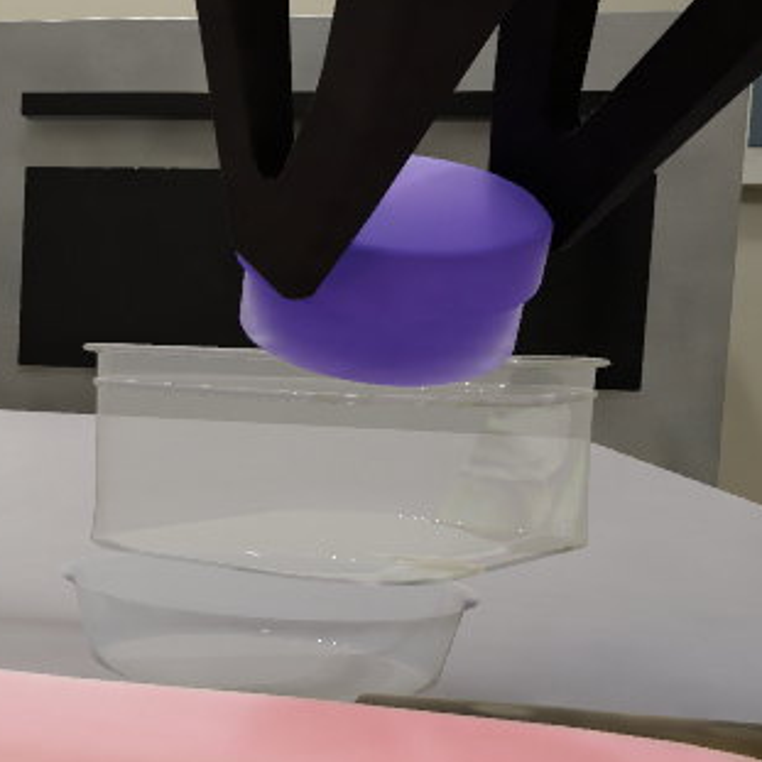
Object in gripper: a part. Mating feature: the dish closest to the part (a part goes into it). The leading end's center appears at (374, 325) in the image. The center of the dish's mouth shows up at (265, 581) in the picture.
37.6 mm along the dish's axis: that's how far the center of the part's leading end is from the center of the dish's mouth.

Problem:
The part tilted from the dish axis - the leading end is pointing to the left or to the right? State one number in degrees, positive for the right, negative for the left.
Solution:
-5

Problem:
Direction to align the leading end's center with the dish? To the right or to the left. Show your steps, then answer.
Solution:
Leading end at (374, 325), dish at (265, 581)
Gap along the axis ≈ 37.6 mm
Pushed straight in, it lands at (358, 592)
Its miss has a component of 94.0 px to the right
Scale that way ≈ 7.14 px/mm
Offset = 94.0 / 7.14 = 13.2 mm
Answer: left

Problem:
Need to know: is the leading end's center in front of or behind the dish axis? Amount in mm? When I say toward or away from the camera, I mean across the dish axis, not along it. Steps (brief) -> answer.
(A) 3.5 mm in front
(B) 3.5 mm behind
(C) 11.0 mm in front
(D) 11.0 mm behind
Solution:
Leading end at (374, 325), dish at (265, 581)
Gap along the axis ≈ 37.6 mm
Pushed straight in, it lands at (358, 592)
Its miss has a component of 3.9 px toward the viewer
Scale that way ≈ 1.12 px/mm
Offset = 3.9 / 1.12 = 3.5 mm
Answer: A

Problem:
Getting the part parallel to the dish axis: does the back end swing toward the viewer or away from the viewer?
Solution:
away
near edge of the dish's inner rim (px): (256, 617)
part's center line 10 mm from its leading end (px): (385, 258)
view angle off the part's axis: 66 deg
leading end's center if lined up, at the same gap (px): (279, 322)
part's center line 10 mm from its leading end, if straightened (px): (379, 253)
